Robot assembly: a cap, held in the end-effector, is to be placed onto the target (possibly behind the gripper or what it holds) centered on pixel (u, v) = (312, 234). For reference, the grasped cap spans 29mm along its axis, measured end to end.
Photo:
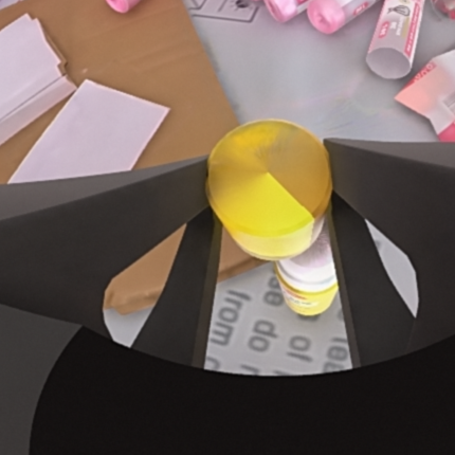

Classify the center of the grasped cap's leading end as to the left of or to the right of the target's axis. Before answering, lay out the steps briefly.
Lower end at (274, 213), target at (312, 234)
Gap along the axis ≈ 4.0 mm
Pushed straight on, it lands at (275, 218)
Its miss has a component of 34.9 px to the left
Scale that way ≈ 3.75 px/mm
Offset = 34.9 / 3.75 = 9.3 mm
Answer: left
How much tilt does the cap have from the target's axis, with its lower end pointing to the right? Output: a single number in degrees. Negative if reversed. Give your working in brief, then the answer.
Lower end at (274, 213)
20 mm back along its center line: (270, 188)
If it were straight, that would be at (268, 180)
The difference has a component of 1.9 px to the right
At about 4.61 px/mm, that's 1.9 / 4.61 = 0.4 mm
Its back end leans asin(0.4 / 20) = 1° that way, so its lower end points to the left
Answer: -1
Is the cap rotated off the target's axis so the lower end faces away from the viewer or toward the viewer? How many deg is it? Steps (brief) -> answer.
If it were straight, the cap would be seen about 22° from end-on
It's seen about 16° from end-on
Its back end leans 22 - 16 = 6° toward the viewer, so its lower end points away from the viewer
Answer: 6 deg away
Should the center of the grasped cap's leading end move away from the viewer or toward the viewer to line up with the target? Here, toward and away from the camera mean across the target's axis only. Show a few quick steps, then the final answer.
Lower end at (274, 213), target at (312, 234)
Gap along the axis ≈ 4.0 mm
Pushed straight on, it lands at (275, 218)
Its miss has a component of 19.9 px away from the viewer
Scale that way ≈ 3.42 px/mm
Offset = 19.9 / 3.42 = 5.8 mm
Answer: toward
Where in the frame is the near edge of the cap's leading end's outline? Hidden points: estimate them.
(278, 260)
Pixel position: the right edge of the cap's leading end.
(323, 208)
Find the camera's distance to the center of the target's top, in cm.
10.6 cm
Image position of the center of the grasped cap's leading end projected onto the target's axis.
(312, 230)
